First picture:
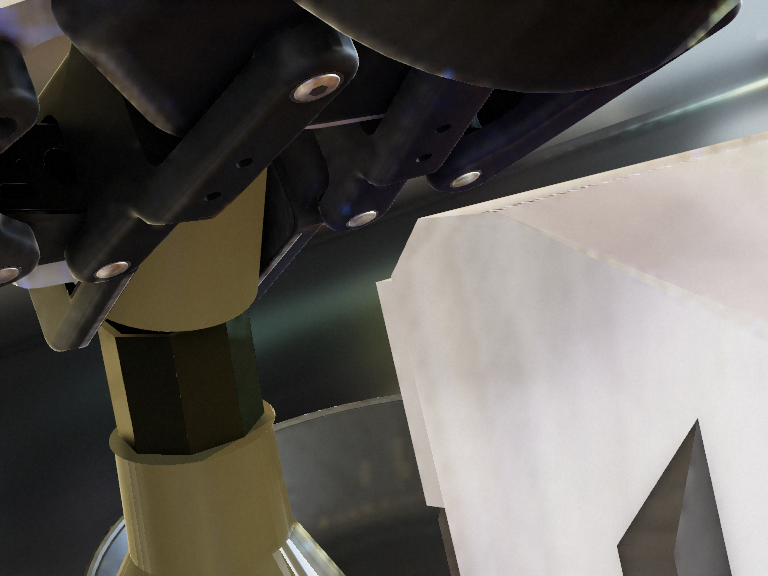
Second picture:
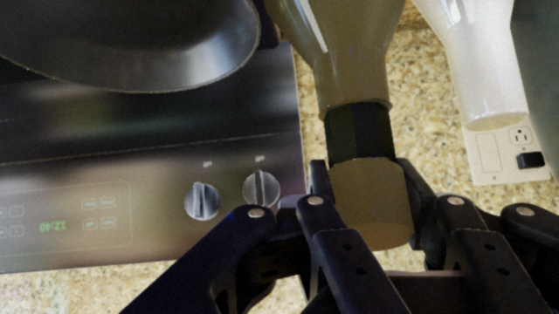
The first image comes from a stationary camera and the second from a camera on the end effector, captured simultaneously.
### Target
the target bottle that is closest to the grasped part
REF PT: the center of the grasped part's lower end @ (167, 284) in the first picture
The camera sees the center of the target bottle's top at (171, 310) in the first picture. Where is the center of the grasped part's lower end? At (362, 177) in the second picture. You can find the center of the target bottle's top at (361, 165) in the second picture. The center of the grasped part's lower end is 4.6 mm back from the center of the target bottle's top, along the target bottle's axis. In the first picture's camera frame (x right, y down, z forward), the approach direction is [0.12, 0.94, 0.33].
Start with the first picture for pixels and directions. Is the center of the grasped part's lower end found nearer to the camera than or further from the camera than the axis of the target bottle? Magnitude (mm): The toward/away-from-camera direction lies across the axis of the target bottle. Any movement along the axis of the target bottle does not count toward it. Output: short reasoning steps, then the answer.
The first picture: leading end at (167, 284), target bottle at (171, 310)
The second picture: leading end at (362, 177), target bottle at (361, 165)
Let g be the gap along the axis, d the offset away from the first picture's camera, and s the offset to the right in the first picture
s ≈ 0.0 mm
In the first picture it looks 4.7 mm out along the axis: 0.95 g + 0.32 d = 4.7
In the second picture it looks -0.5 mm across the axis (right is positive): -0.58 d - 0.81 s = -0.5
Solving: g = 4.7 mm, d = 0.9 mm
Answer: further, 0.9 mm
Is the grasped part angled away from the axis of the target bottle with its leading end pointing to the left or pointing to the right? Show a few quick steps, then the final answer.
Leading end at (167, 284)
10 mm back along its center line: (169, 235)
If it were straight, that would be at (157, 230)
The difference has a component of 10.5 px to the right
At about 5.81 px/mm, that's 10.5 / 5.81 = 1.8 mm
Its rear end leans asin(1.8 / 10) = 10° that way, so its leading end points to the left
Answer: left
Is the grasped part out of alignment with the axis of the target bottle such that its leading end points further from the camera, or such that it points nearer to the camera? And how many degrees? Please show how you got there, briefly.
If it were straight, the grasped part would be seen about 72° from end-on
It's seen about 59° from end-on
Its rear end leans 72 - 59 = 13° nearer to the camera, so its leading end points further from the camera
Answer: further, 13°
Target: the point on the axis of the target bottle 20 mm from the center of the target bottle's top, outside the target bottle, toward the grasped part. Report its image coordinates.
(152, 202)
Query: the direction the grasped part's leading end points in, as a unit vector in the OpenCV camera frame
[-0.11, 0.85, 0.51]
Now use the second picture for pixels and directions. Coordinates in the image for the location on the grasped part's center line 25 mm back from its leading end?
(369, 237)
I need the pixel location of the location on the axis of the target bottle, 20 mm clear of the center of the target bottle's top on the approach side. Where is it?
(368, 215)
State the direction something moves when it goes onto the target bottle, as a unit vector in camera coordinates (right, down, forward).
[-0.08, -0.97, 0.25]
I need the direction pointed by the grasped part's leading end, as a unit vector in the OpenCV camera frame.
[0.00, -0.86, 0.52]
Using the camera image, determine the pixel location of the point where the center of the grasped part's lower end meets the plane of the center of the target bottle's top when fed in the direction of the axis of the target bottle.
(360, 166)
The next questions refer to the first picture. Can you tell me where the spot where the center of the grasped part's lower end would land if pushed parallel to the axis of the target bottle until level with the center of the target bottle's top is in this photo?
(171, 308)
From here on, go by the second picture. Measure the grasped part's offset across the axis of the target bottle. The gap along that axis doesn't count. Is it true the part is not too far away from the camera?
No
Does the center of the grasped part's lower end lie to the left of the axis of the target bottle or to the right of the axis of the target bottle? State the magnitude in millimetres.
left, 0.5 mm
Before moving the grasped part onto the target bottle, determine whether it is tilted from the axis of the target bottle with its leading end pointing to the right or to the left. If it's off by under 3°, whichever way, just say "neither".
neither
